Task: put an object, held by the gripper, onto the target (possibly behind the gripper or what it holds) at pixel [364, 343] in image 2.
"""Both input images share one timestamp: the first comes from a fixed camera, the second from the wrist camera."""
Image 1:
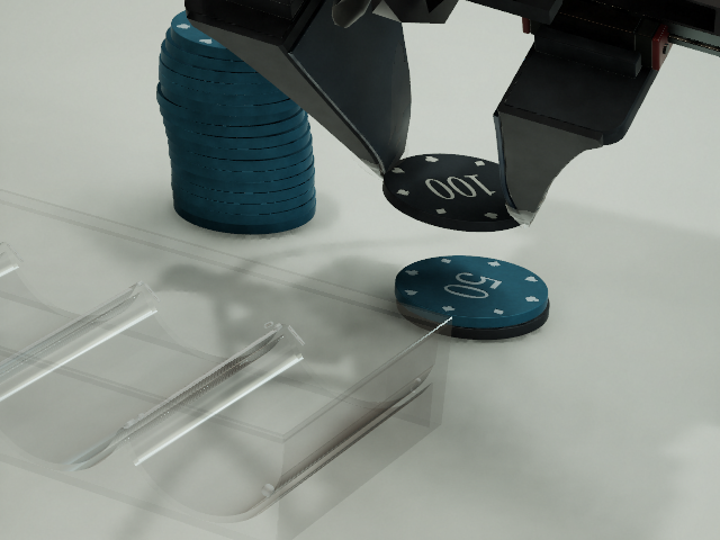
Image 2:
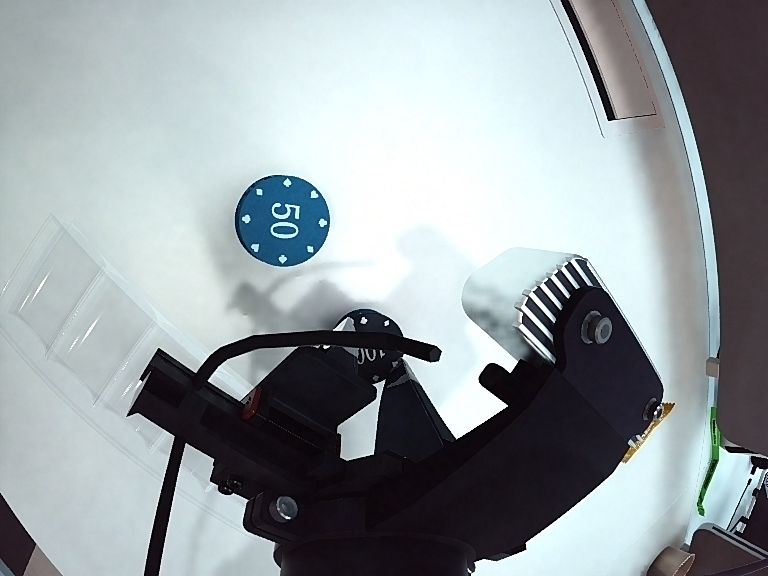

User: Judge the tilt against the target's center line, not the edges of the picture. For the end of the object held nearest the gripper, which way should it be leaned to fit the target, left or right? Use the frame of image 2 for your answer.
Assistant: left
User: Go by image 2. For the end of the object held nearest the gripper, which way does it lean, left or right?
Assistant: right
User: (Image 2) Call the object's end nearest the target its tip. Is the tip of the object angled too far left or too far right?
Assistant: Too far left
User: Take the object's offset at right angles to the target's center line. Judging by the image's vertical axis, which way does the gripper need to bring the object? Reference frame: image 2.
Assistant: Down
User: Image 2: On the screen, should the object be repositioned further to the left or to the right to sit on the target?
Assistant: It should be repositioned further to the right.
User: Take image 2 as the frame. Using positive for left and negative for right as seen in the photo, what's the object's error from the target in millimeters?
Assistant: +4.3 mm
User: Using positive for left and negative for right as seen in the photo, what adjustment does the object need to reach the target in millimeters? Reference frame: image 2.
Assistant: -4.3 mm
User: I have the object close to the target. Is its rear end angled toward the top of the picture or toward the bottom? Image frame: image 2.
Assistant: Bottom
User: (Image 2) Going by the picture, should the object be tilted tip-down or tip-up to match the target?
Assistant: tip-down
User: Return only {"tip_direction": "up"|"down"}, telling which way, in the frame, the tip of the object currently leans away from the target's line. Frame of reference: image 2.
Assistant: {"tip_direction": "up"}
